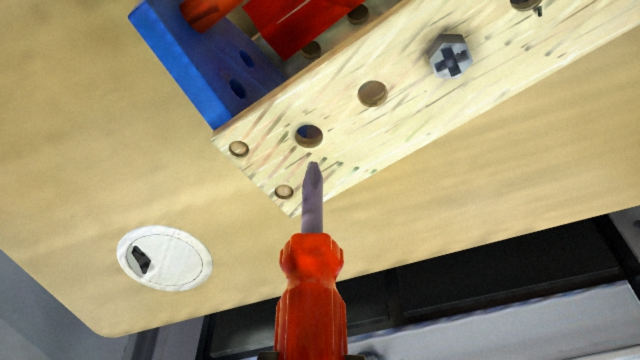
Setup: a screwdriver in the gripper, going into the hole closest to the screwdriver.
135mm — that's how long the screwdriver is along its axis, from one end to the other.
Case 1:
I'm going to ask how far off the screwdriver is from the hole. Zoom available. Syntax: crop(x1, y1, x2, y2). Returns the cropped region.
crop(250, 100, 350, 200)
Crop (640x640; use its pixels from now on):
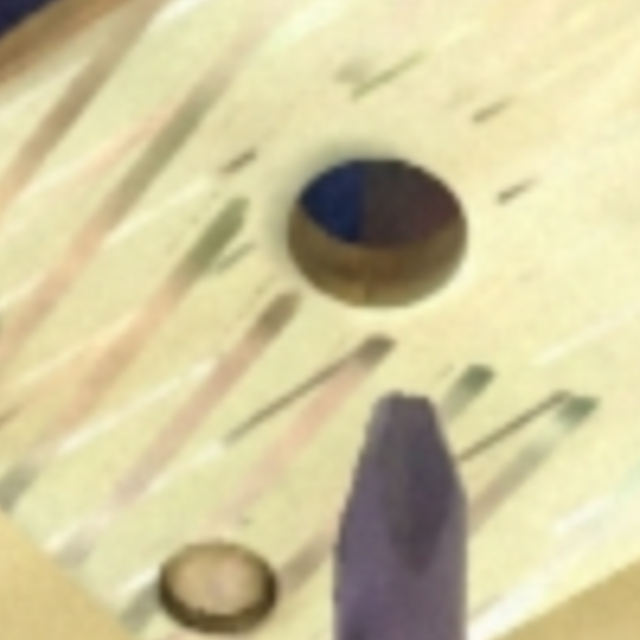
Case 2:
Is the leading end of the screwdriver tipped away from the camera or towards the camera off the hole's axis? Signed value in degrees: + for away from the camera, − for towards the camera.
-3.4
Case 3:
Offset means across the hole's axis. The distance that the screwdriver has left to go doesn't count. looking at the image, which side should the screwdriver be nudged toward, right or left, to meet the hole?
left
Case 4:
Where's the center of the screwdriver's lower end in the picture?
(403, 409)
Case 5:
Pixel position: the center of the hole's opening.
(378, 235)
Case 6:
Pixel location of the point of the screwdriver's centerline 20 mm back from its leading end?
(400, 589)
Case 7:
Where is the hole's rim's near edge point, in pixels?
(380, 158)
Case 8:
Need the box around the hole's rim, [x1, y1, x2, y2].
[288, 160, 467, 308]
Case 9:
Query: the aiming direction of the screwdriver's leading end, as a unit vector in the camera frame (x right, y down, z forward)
[0.00, -0.67, 0.74]
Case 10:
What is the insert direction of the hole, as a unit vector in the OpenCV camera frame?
[0.00, -0.62, 0.78]
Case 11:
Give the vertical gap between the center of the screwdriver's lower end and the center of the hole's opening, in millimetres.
23.8 mm
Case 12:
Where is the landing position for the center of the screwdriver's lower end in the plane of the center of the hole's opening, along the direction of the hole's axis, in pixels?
(408, 236)
